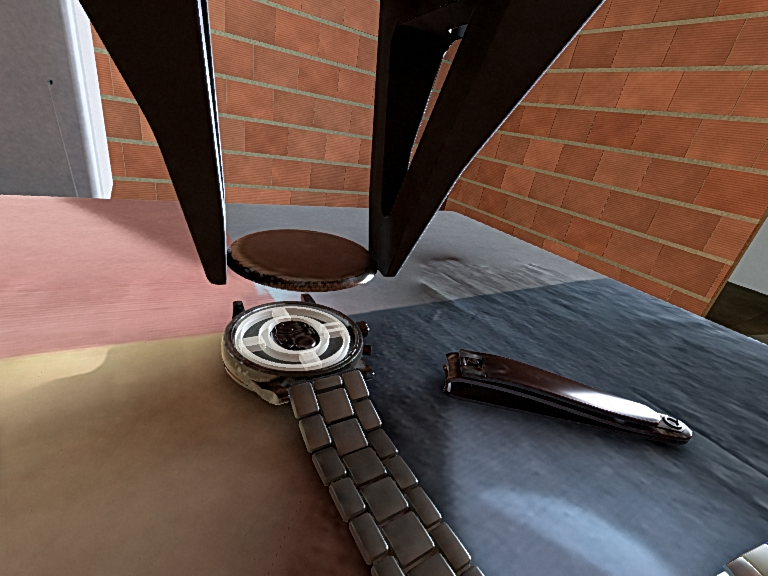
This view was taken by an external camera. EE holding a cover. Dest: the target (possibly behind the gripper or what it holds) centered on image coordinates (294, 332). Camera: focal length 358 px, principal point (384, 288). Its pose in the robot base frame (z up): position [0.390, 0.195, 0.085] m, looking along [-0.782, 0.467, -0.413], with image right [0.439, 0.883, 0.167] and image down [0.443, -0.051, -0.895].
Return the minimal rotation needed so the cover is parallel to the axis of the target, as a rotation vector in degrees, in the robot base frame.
[-1, -1, 0]
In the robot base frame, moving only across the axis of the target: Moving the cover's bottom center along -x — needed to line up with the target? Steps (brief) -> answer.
Move right ≈ -1.1 mm, along [0.28, 0.96, 0.00]
Move to the far side ≈ 10.3 mm, along [-0.96, 0.28, 0.00]
x: -1.1 × 0.28 + 10.3 × -0.96 = -10.2 mm
Answer: yes
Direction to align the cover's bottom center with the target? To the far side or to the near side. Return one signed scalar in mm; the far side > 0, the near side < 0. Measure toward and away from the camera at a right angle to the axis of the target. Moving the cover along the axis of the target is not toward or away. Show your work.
Bottom at (304, 260), target at (294, 332)
Gap along the axis ≈ 29.5 mm
Pushed straight on, it lands at (297, 351)
Its miss has a component of 18.8 px to the near side
Scale that way ≈ 1.83 px/mm
Offset = 18.8 / 1.83 = 10.3 mm
Answer: 10.3
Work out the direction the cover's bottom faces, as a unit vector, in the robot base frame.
[-0.01, 0.02, -1.00]
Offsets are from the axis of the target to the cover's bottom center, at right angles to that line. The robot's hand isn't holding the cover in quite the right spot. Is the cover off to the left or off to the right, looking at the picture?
It's off to the right.
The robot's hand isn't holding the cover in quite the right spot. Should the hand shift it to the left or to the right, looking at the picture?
It should shift it to the left.
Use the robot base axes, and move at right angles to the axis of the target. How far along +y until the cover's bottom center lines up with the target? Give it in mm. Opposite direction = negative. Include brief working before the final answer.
Move right ≈ -1.1 mm, along [0.28, 0.96, 0.00]
Move to the far side ≈ 10.3 mm, along [-0.96, 0.28, 0.00]
y: -1.1 × 0.96 + 10.3 × 0.28 = 1.8 mm
Answer: 1.8
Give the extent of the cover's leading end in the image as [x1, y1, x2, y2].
[224, 235, 376, 294]
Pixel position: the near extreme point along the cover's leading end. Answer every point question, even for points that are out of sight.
(302, 294)
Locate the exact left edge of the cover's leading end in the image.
(226, 253)
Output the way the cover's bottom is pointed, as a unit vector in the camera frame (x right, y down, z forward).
[-0.16, 0.89, 0.43]
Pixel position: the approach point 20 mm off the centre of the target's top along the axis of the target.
(299, 276)
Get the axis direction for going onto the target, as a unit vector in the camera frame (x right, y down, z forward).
[-0.17, 0.90, 0.41]
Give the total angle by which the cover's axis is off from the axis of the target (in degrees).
1°
